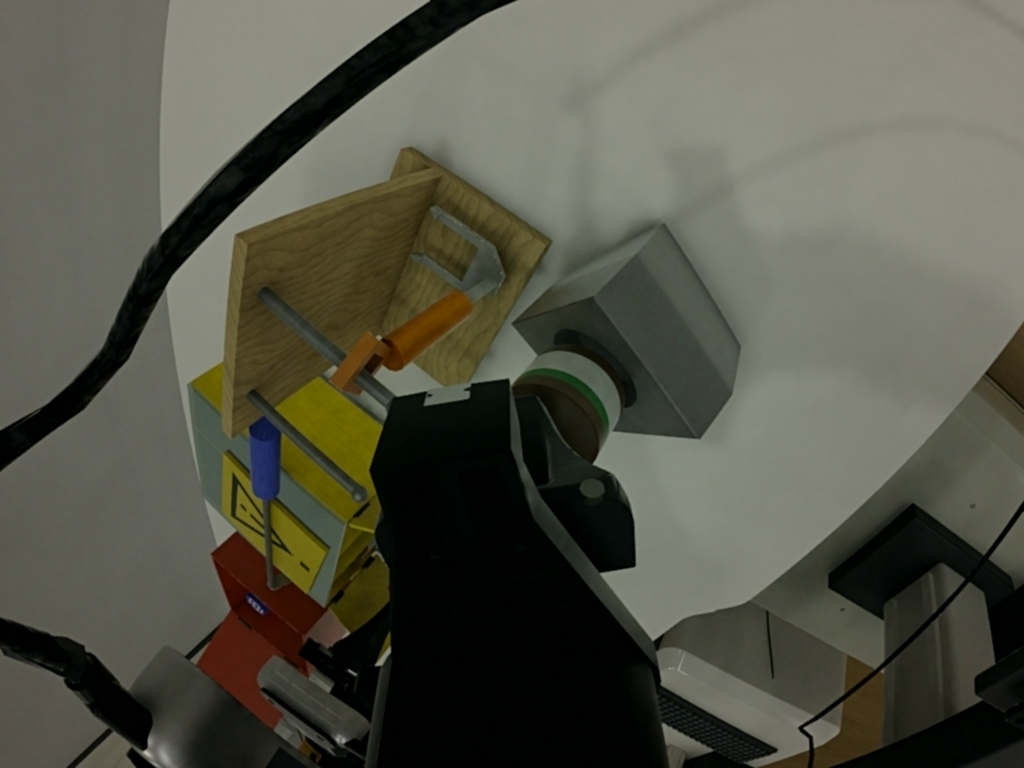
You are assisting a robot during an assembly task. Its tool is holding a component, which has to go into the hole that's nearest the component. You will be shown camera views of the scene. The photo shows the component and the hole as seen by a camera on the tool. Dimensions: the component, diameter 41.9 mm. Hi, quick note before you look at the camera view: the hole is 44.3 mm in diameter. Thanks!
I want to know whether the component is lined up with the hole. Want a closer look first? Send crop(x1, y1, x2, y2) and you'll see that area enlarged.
crop(470, 250, 670, 450)
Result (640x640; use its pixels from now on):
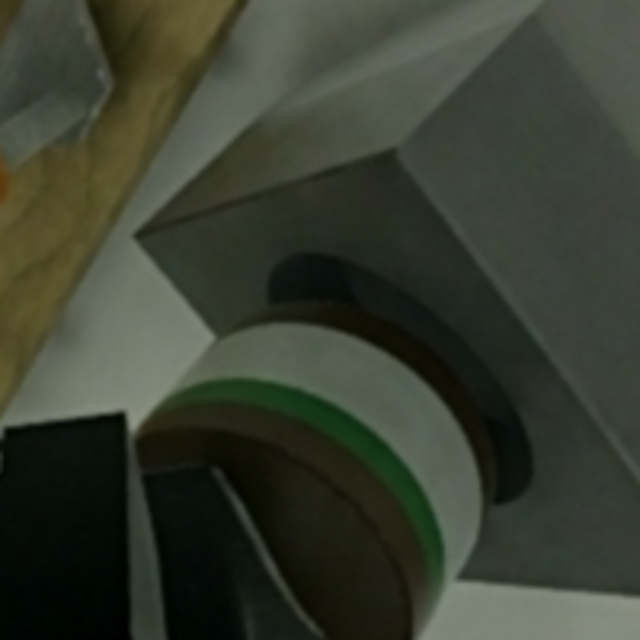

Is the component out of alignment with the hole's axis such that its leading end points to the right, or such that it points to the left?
Left

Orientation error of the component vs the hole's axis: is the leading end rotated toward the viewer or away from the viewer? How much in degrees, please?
28 deg away

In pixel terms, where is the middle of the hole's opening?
[396, 383]

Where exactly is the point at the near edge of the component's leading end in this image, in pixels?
[428, 337]

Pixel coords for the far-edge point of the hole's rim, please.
[352, 430]

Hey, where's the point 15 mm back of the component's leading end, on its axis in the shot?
[299, 503]

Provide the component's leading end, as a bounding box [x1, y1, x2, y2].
[200, 296, 498, 570]

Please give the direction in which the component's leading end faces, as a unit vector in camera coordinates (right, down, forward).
[0.46, -0.52, 0.72]

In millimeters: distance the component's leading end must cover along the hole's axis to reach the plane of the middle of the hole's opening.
10.9 mm

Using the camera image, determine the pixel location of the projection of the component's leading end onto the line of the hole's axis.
[344, 439]

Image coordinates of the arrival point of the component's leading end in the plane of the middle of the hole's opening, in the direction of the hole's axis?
[397, 382]
